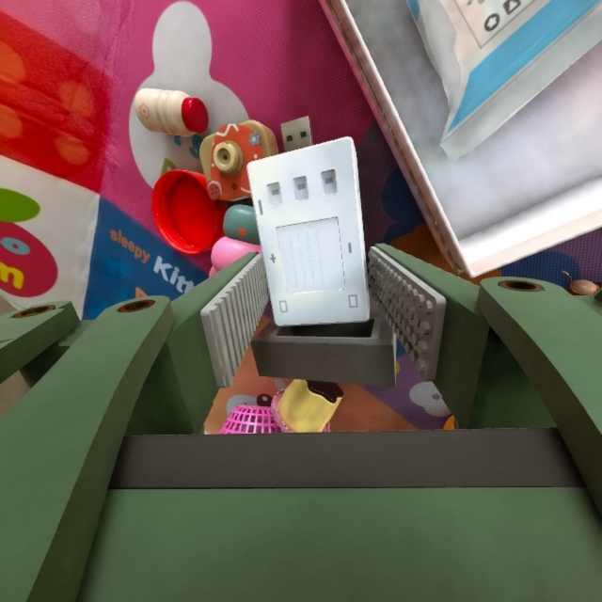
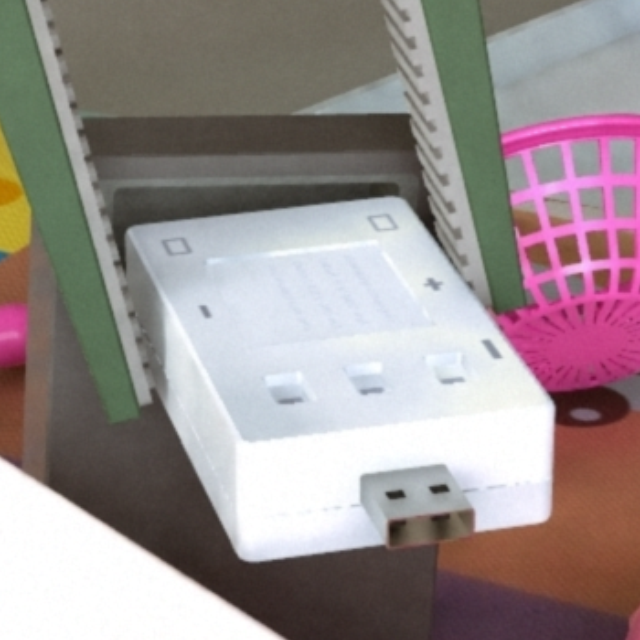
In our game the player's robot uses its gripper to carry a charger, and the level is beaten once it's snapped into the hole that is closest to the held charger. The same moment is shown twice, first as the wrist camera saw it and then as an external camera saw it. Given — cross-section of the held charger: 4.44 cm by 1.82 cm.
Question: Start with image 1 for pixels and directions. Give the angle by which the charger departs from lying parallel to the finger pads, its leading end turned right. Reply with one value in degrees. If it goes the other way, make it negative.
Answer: +5
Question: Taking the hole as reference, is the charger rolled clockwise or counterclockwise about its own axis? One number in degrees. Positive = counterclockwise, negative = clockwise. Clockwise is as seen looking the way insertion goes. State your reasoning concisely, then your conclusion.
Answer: Across its leading end, its midline runs from (281, 321) to (369, 315)
Matched to the hole, that would run from (282, 319) to (369, 317)
So it's rolled about 5° counterclockwise
Final answer: +5
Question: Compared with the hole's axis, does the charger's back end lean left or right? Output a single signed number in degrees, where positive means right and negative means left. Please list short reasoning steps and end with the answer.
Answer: Leading end at (323, 318)
50 mm back along its center line: (308, 212)
If it were straight, that would be at (307, 211)
The difference has a component of 1.1 px right
At about 2.3 px/mm, that's 1.1 / 2.3 = 0.5 mm
Its back end leans asin(0.5 / 50) = 1° that way, so its leading end points left
Final answer: +1
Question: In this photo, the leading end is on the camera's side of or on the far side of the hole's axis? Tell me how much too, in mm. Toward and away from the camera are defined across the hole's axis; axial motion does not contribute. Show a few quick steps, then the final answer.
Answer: Image 1: leading end at (323, 318), hole at (324, 327)
Image 2: leading end at (264, 261), hole at (254, 244)
Let g be the gap along the axis, d the offset away from image 1's camera, and s the offset to the right in image 1
s ≈ -0.1 mm
In image 1 it looks 4.3 mm out along the axis: 0.9 g + 0.43 d = 4.3
In image 2 it looks 3.1 mm out along the axis: 0.4 g + 0.87 d - 0.3 s = 3.1
Solving: g = 4.0 mm, d = 1.7 mm
Final answer: 1.7 mm to the far side
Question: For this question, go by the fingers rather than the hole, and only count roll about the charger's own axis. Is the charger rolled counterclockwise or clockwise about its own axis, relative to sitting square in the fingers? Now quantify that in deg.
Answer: 13 degrees clockwise
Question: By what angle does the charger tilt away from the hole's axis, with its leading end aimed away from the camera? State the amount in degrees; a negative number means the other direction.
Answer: -5
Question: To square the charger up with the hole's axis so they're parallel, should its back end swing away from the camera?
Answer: no
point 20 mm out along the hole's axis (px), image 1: (319, 288)
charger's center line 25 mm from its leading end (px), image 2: (306, 331)
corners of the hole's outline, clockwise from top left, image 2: (113, 187), (400, 182), (391, 298), (108, 306)
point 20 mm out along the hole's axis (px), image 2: (286, 286)
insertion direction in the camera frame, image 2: [-0.21, -0.32, 0.92]
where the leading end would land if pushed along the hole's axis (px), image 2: (258, 253)
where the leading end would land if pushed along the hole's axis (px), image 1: (324, 325)
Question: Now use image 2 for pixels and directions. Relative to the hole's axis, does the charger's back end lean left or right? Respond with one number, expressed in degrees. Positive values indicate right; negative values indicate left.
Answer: +1
